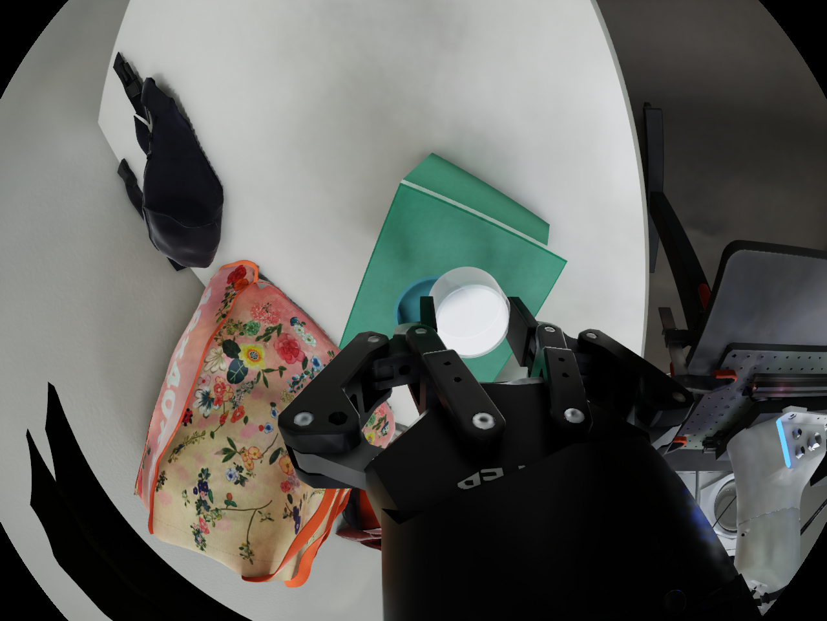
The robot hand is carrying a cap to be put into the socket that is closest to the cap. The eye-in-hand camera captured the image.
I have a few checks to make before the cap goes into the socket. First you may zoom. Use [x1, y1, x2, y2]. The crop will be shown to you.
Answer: [360, 190, 590, 420]
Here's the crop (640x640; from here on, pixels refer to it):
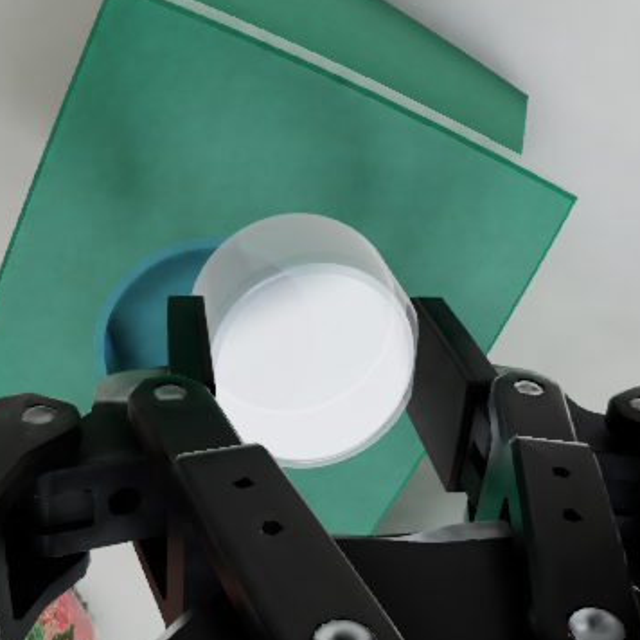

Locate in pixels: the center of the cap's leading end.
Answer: x=292, y=317

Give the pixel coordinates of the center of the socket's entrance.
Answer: x=209, y=349

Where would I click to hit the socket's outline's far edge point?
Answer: x=231, y=437

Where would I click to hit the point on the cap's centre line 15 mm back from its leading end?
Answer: x=303, y=344

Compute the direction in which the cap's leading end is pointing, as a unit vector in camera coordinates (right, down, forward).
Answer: [0.00, -0.37, 0.93]

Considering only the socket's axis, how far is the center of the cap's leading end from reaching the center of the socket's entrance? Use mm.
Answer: 3.7 mm

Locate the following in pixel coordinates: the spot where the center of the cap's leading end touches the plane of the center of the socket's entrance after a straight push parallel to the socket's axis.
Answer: x=290, y=310

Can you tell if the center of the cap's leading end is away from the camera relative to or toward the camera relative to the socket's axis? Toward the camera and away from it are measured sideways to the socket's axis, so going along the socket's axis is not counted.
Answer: Toward

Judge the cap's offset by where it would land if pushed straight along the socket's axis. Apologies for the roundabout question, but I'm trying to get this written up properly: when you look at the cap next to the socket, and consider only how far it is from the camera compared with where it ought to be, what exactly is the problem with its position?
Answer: It's too close to the camera

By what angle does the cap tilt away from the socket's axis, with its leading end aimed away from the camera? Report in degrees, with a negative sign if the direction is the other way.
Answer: 4.5

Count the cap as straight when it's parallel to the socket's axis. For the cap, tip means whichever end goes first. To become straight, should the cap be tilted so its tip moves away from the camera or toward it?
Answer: It should be tilted so its tip moves toward the camera.
